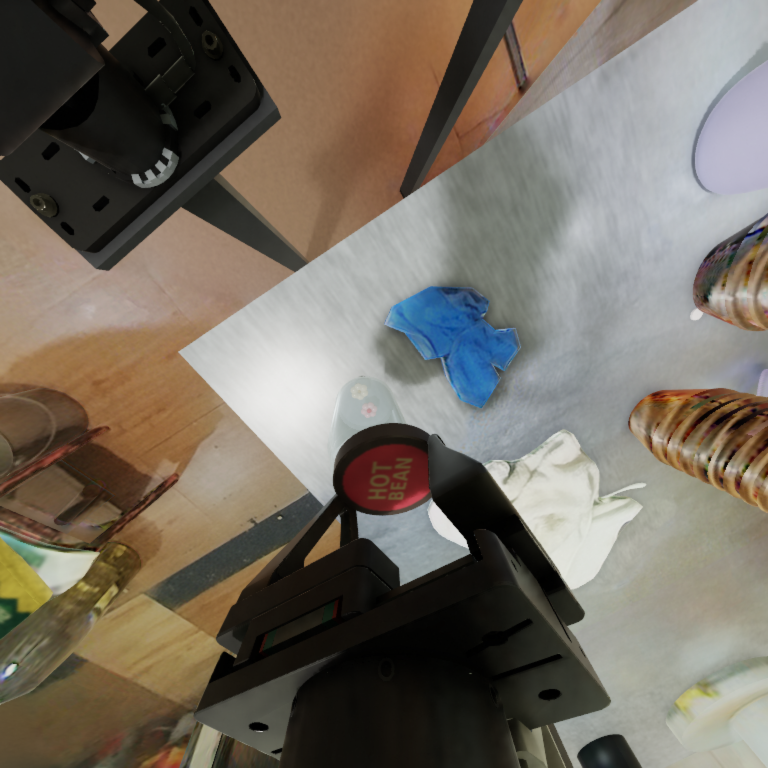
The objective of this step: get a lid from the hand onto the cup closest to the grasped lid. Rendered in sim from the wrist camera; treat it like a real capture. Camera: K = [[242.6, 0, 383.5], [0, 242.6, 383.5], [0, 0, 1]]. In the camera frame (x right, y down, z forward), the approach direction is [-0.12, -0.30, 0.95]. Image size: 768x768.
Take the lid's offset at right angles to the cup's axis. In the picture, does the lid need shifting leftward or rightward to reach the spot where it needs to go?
It needs shifting leftward.
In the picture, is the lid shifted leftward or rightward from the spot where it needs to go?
It's shifted rightward.
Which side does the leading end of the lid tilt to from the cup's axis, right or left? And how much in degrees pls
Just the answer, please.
Right, 2°
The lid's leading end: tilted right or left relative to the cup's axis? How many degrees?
Right, 2°
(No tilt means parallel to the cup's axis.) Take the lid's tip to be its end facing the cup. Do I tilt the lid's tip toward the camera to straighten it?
No.
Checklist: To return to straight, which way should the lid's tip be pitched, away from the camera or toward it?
The tip should be pitched 10° away from the camera.
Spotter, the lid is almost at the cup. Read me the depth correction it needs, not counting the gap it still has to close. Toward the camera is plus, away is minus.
-7.4 mm
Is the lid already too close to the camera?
Yes
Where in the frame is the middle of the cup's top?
(373, 467)
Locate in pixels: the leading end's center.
(388, 466)
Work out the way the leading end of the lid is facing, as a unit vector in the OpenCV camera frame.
[-0.11, -0.47, 0.88]
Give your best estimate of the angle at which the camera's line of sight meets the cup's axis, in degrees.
37°
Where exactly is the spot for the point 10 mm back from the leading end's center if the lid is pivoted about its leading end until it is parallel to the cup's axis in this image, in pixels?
(390, 476)
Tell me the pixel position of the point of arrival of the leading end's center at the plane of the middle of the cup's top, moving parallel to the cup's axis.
(386, 456)
